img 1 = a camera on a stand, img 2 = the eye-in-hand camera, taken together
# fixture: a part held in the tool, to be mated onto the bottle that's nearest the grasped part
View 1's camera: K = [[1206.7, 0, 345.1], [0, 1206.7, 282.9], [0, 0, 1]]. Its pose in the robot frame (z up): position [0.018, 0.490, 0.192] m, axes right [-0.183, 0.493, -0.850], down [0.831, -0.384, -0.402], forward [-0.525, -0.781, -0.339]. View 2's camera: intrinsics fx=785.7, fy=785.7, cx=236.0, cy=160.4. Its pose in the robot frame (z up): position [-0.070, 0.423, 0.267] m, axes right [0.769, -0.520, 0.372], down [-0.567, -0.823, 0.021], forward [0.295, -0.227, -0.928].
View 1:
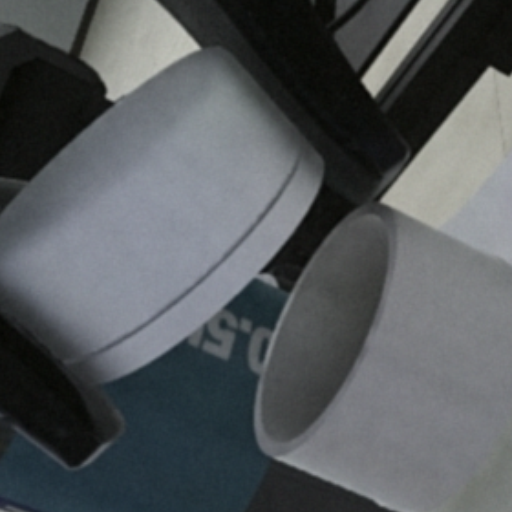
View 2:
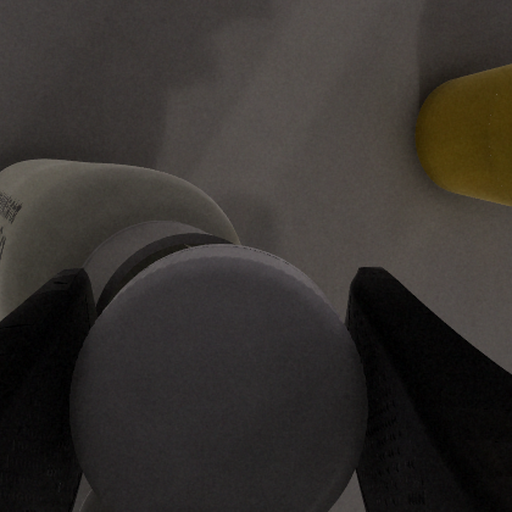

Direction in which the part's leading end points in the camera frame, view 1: [0.61, 0.70, 0.36]
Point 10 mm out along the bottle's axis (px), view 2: (209, 346)
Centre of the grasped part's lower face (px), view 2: (221, 375)
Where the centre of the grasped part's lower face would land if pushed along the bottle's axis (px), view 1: (317, 318)
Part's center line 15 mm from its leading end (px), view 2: (218, 404)
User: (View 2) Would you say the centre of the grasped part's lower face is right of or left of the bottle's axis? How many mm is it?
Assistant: Left, 0.6 mm
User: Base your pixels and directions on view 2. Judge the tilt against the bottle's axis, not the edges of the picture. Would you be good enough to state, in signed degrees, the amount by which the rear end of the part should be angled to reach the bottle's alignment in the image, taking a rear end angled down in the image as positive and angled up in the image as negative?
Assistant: +3.0°
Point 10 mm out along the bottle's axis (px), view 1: (248, 293)
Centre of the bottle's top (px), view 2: (188, 332)
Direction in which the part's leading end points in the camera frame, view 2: [0.00, 0.03, 1.00]
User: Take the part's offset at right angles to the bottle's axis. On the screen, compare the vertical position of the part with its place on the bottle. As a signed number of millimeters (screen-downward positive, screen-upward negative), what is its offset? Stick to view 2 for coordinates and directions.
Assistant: +2.7 mm
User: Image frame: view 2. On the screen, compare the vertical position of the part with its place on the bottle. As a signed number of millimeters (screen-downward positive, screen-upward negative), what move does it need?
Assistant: -2.7 mm
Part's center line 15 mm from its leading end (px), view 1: (107, 169)
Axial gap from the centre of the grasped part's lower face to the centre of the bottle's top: 16.8 mm
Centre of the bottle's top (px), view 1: (321, 326)
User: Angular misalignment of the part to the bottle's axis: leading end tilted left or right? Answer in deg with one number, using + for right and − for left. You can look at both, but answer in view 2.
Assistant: +21.9
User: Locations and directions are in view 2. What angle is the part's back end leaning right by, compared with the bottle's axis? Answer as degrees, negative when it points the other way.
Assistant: -21.9
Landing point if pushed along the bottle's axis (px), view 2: (185, 348)
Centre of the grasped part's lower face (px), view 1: (194, 262)
